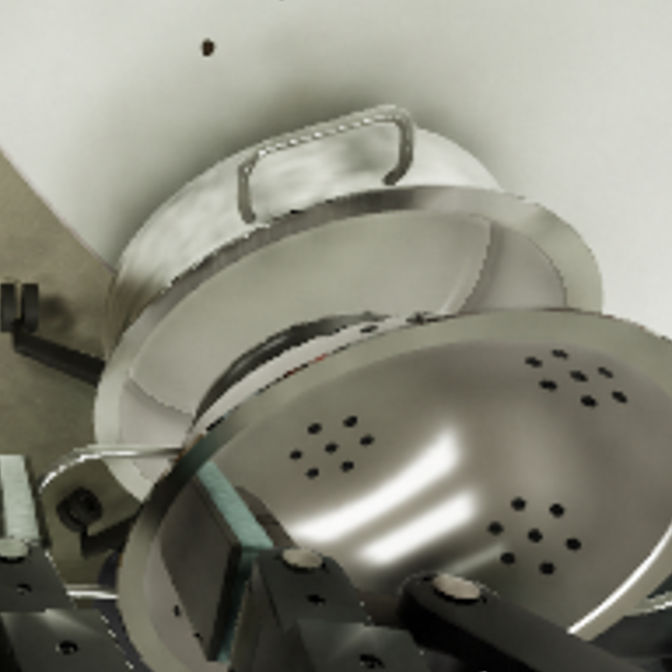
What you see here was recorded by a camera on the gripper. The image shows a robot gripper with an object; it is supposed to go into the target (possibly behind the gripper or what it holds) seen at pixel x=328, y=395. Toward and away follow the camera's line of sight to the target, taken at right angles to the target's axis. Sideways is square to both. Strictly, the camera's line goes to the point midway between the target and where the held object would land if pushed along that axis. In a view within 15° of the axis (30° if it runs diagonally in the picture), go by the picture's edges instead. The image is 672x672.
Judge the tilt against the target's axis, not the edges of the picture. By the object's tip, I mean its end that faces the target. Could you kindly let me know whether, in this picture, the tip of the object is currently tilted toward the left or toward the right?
The tip is tilted toward the left.
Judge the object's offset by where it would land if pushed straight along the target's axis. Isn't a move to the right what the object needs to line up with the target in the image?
Yes
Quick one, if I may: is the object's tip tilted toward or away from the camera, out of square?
Away
